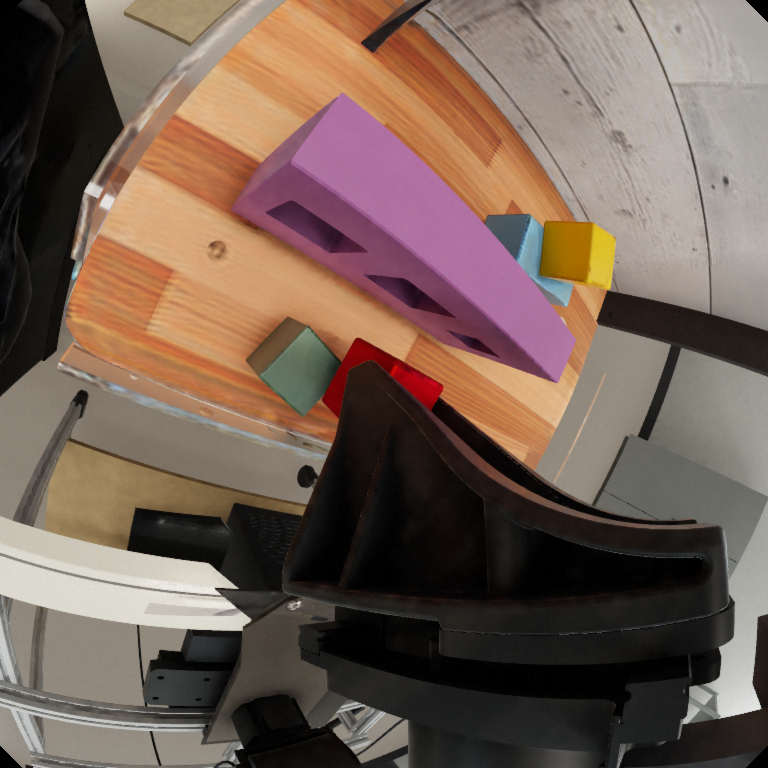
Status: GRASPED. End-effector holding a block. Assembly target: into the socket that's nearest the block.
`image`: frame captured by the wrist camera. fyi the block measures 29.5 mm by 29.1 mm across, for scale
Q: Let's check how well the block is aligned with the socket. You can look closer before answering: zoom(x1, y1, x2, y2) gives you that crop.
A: zoom(340, 180, 570, 410)
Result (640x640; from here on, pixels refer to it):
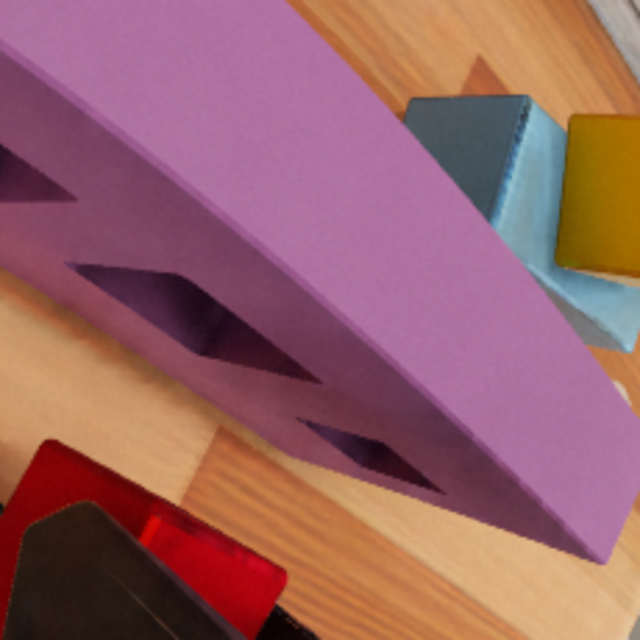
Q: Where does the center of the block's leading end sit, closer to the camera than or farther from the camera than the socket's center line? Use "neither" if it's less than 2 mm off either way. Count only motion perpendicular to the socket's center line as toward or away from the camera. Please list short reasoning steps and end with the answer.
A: Leading end at [169, 502], socket at [190, 320]
Gap along the axis ≈ 25.9 mm
Pushed straight in, it lands at [251, 341]
Its miss has a component of 9.0 px closer to the camera
Scale that way ≈ 1.51 px/mm
Offset = 9.0 / 1.51 = 6.0 mm
So: closer
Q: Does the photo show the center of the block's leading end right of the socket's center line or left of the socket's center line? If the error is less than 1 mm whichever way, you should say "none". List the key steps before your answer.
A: Leading end at [169, 502], socket at [190, 320]
Gap along the axis ≈ 25.9 mm
Pushed straight in, it lands at [251, 341]
Its miss has a component of 63.1 px right
Scale that way ≈ 6.9 px/mm
Offset = 63.1 / 6.9 = 9.1 mm
So: right
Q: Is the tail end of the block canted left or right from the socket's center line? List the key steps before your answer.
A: Leading end at [169, 502]
10 mm back along its center line: [134, 564]
If it were straight, that would be at [136, 566]
The difference has a component of 3.0 px left
At about 7.12 px/mm, that's 3.0 / 7.12 = 0.4 mm
Its tail end leans asin(0.4 / 10) = 2° that way, so its leading end points right
So: left
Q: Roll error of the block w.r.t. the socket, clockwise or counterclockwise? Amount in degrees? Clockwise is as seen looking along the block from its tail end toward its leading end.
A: clockwise, 3 deg
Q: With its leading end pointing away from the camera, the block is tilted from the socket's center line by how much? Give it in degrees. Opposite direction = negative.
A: -4
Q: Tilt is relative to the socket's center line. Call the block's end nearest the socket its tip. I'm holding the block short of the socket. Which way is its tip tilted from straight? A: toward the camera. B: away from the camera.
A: A
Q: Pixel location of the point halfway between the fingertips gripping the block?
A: [136, 550]
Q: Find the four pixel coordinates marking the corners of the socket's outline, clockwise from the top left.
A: [59, 261], [182, 274], [327, 386], [196, 355]
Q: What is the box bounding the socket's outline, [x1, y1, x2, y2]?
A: [59, 261, 327, 386]
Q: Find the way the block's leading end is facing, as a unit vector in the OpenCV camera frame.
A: [0.49, -0.87, -0.09]
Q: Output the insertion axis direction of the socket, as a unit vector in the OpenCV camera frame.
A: [0.45, -0.89, -0.03]
